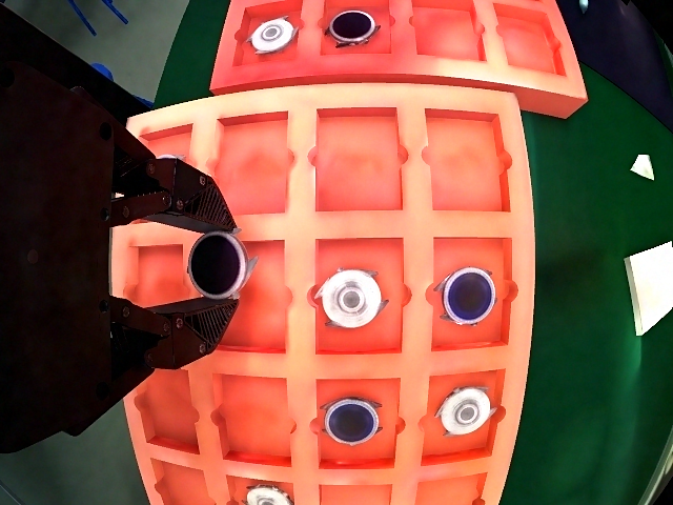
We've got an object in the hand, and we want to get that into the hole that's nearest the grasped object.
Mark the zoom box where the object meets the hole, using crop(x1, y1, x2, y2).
crop(120, 140, 390, 410)
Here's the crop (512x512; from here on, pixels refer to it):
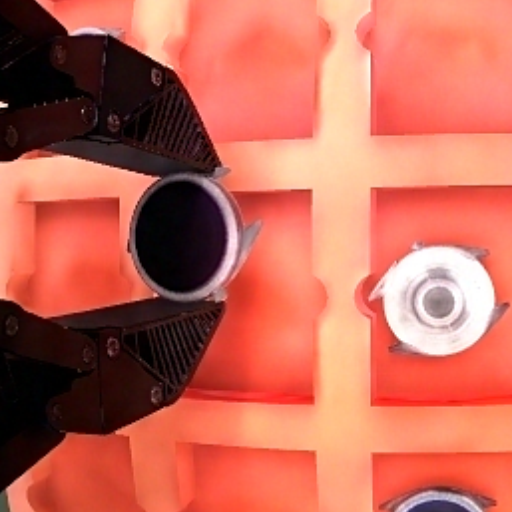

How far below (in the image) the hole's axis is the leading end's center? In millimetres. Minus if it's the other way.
-24

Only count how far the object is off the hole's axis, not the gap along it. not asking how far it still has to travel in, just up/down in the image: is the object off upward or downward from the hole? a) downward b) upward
b

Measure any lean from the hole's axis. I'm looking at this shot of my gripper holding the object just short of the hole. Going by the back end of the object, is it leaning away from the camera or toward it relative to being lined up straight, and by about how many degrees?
Away from the camera, 4°

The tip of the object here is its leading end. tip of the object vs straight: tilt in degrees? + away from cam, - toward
-4°
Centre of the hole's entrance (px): (236,298)
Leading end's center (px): (194,237)
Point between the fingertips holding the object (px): (190,237)
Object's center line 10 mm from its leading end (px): (179,236)
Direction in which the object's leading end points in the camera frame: [0.16, 0.05, 0.99]
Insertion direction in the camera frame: [0.08, 0.03, 1.00]
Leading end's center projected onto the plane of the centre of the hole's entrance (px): (226,236)
